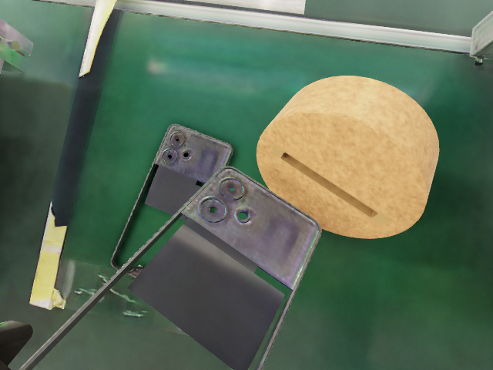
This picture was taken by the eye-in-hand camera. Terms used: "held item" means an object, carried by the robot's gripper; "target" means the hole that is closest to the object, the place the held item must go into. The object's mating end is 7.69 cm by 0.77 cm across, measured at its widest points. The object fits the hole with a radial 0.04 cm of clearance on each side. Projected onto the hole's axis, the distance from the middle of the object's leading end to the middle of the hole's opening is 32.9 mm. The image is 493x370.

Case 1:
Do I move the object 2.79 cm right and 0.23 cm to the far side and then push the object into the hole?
Not yet. Tilt the object's tail end 9 deg to the far side, pivoting on its leading end. Twist it 2 deg clockwise, as seen from its tail end. Then make that move, and push it straight in.
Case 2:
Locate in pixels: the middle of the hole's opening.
[327, 184]
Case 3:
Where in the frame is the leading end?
[272, 195]
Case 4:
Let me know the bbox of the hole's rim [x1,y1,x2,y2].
[280, 151, 378, 218]
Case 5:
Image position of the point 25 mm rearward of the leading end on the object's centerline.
[255, 220]
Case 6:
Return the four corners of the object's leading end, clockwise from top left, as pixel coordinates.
[231, 164], [320, 221], [315, 226], [229, 171]
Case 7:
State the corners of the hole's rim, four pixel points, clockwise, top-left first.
[284, 151], [378, 213], [371, 218], [280, 158]
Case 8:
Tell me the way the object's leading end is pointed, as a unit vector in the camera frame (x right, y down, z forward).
[0.49, -0.60, 0.63]
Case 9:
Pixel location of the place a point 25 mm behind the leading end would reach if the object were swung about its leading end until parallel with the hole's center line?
[253, 223]
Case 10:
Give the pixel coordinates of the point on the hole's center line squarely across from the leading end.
[308, 219]
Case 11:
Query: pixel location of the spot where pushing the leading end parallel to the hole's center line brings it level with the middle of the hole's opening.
[294, 163]
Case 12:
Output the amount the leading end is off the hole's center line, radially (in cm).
2.80 cm
